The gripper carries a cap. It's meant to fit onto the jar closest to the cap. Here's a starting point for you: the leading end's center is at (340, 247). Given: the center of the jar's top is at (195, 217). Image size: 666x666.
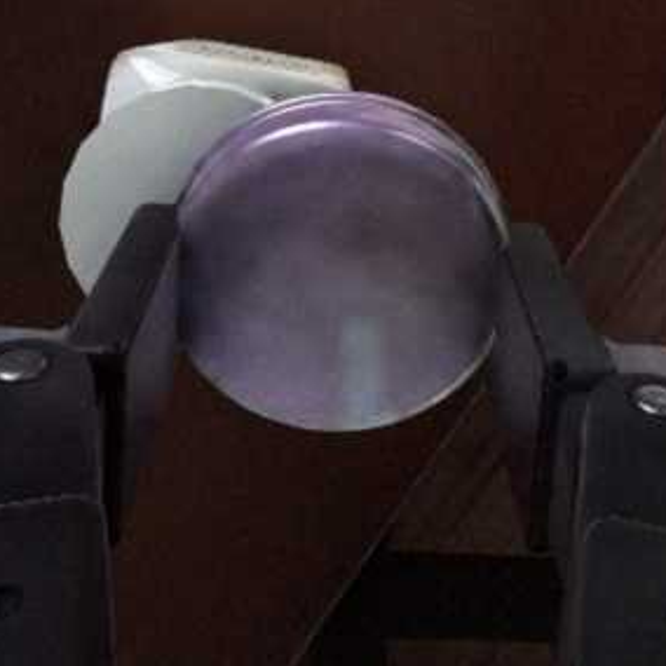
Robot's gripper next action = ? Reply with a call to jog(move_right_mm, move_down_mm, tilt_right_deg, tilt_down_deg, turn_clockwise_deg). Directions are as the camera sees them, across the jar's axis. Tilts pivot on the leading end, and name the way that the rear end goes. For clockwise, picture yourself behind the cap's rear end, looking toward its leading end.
jog(-21.0, -1.5, 0, -13, 0)
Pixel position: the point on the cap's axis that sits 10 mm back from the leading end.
(340, 284)
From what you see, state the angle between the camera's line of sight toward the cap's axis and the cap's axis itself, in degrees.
26 deg
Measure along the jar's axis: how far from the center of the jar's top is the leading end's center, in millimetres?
Hard to tell from nearly end-on: roughly 9 to 25 mm. A side view would help.
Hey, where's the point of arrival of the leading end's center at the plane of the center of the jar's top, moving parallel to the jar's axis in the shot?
(340, 226)
